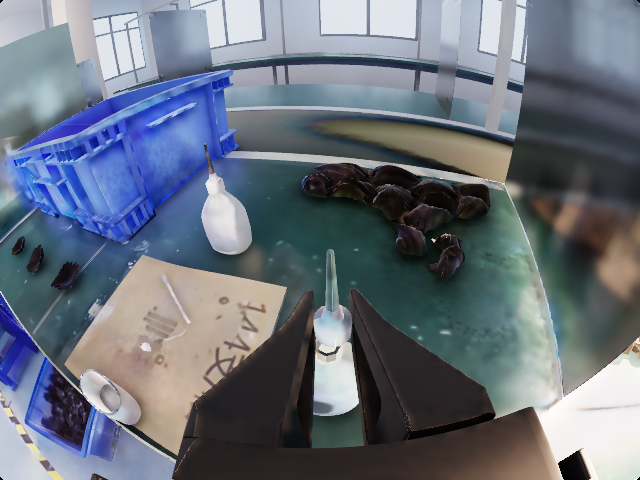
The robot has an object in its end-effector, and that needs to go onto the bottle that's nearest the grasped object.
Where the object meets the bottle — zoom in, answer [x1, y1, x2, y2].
[240, 230, 380, 370]
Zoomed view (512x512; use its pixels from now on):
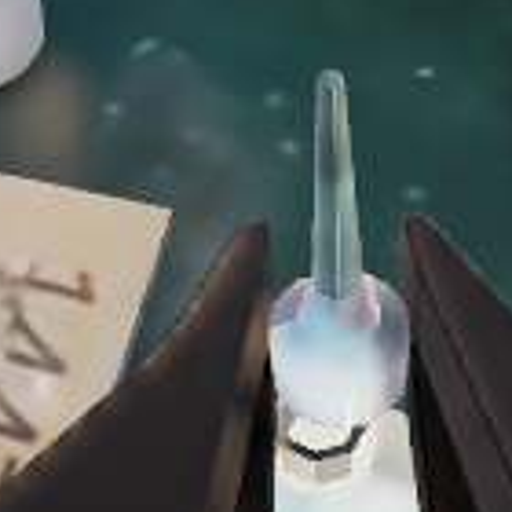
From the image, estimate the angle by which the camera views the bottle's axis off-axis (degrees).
27
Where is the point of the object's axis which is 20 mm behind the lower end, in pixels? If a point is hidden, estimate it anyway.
(336, 270)
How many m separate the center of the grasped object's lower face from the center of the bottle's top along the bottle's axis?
0.007 m
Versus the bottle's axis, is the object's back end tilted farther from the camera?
Yes
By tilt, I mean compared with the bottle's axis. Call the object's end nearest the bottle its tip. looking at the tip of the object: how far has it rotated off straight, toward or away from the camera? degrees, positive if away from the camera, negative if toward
-2°
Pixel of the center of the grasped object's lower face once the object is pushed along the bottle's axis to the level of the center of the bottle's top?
(340, 398)
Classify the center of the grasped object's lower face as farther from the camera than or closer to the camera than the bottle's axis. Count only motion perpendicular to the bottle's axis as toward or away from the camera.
Farther
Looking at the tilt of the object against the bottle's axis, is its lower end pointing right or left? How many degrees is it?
1 degree right
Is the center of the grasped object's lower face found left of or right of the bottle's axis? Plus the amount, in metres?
0.003 m right
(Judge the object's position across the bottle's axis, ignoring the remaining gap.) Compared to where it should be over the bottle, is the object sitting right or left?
right
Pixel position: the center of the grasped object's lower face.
(340, 370)
